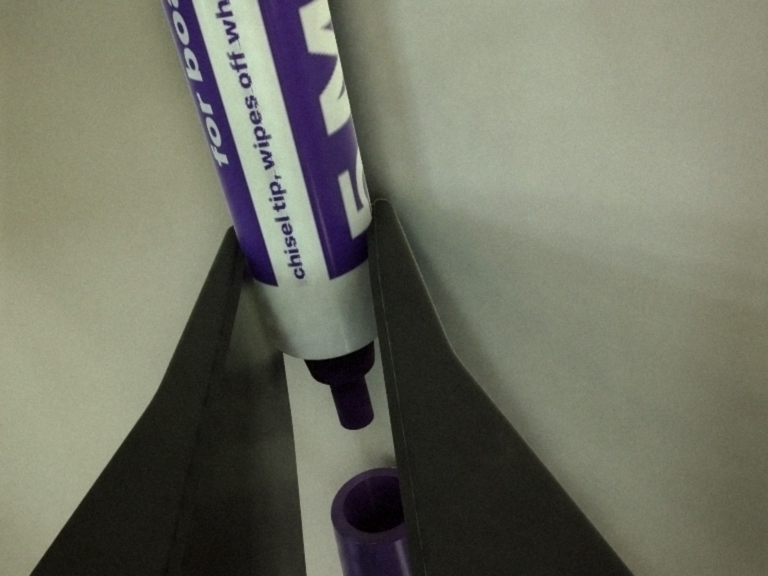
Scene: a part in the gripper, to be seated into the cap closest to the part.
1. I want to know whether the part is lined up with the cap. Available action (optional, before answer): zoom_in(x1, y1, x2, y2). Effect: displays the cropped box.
zoom_in(150, 206, 520, 576)
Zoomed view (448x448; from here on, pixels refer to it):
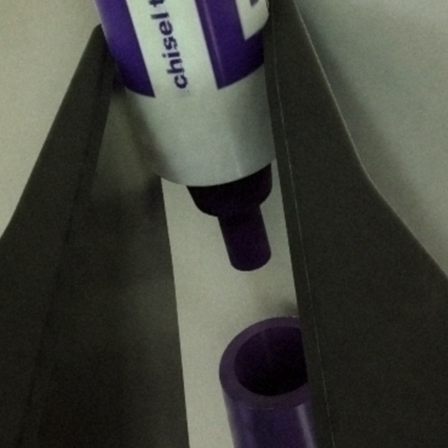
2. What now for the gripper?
It's lined up and straight, so slide it straight in.
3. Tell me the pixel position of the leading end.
(253, 268)
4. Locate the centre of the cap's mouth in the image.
(276, 359)
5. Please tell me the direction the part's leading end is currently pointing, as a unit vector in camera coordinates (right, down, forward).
[0.18, 0.82, 0.54]
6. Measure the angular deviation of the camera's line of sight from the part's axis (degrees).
48
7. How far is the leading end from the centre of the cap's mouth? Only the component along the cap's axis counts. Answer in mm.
16.0 mm
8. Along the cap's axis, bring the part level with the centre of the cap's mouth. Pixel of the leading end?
(278, 359)
